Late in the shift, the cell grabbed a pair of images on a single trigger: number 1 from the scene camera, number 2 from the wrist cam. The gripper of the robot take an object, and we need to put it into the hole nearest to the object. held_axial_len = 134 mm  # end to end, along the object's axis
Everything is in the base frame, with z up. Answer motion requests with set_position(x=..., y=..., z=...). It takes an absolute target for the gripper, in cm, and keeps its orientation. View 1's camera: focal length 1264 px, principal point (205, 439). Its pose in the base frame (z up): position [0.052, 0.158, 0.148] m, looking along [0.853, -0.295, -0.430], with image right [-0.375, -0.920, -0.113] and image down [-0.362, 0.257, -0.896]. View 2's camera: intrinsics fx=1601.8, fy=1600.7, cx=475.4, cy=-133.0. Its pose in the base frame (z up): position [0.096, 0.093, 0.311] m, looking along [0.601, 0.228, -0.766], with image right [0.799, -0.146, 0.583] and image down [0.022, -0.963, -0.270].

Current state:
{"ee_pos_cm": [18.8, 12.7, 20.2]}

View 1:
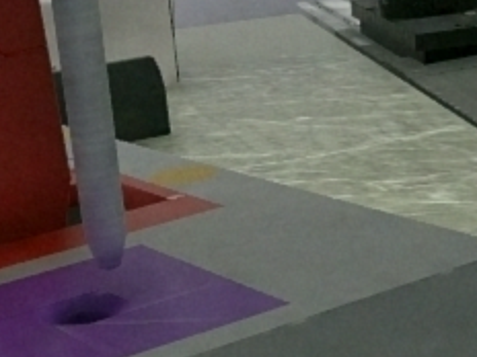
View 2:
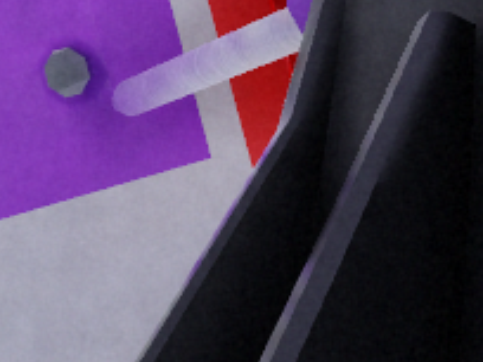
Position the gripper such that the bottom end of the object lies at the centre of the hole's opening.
set_position(x=18.3, y=13.2, z=19.9)
